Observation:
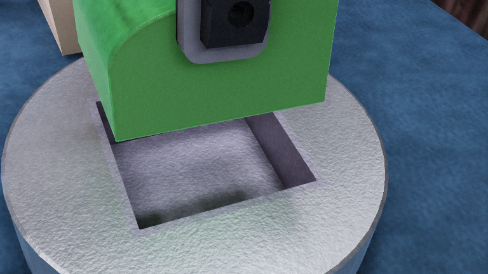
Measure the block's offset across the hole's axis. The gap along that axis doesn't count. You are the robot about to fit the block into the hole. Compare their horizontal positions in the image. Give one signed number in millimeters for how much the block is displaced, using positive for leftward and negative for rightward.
+3.5 mm
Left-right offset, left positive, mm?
3.5 mm
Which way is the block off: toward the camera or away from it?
Toward the camera, 2.7 mm.
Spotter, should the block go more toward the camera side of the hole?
No
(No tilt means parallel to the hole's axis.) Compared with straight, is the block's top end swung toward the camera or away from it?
The top end is swung away from the camera.
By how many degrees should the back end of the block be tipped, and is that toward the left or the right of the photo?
2°, toward the right.
